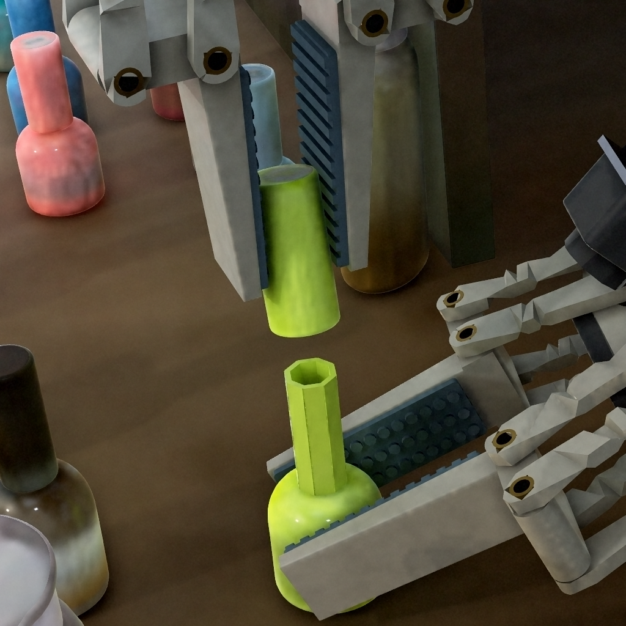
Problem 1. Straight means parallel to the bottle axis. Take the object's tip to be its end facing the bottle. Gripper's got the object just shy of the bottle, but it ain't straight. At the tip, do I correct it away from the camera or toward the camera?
Away
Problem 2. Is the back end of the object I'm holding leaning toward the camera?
No.
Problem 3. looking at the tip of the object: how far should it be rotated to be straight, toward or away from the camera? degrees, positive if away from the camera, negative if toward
+12°
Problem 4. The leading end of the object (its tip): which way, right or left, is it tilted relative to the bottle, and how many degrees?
Right, 3°
